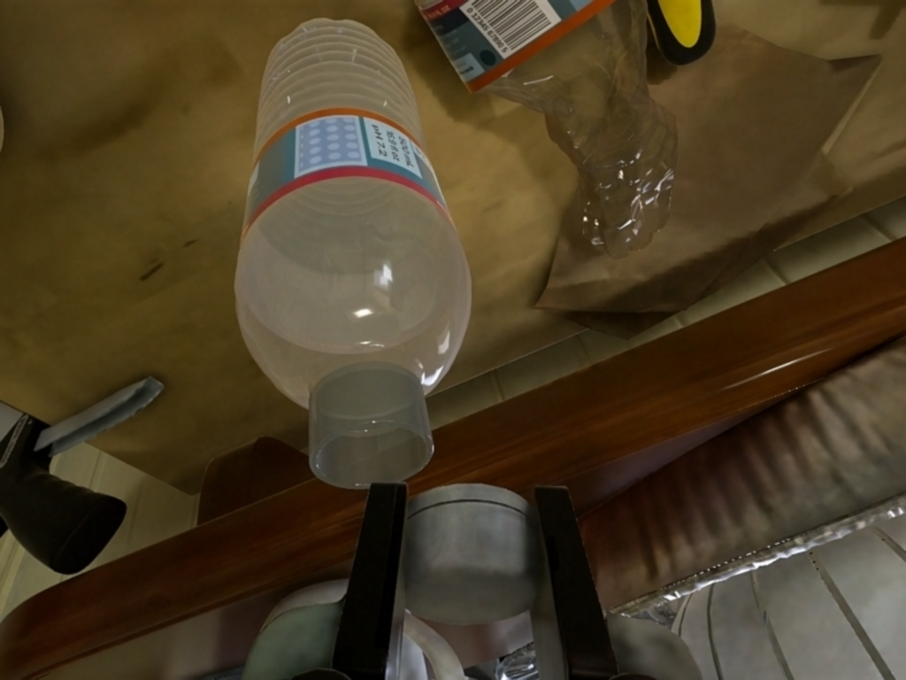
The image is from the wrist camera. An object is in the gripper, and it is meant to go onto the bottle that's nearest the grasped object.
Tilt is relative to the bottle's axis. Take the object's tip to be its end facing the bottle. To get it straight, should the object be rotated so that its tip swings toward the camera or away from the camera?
Toward the camera
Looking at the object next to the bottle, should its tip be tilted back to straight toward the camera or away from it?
Its tip should be tilted back toward the camera.
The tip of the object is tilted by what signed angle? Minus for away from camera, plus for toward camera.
-5°
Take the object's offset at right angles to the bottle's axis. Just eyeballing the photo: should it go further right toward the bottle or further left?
It should go further left.
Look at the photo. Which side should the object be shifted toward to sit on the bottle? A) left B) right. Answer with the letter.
A
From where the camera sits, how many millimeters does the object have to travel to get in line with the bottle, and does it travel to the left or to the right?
16.9 mm, to the left
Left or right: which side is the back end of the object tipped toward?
Left
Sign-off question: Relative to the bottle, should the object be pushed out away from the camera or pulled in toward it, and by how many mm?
In toward the camera, 3.0 mm
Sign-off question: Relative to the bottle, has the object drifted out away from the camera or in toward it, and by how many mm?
Out away from the camera, 3.0 mm
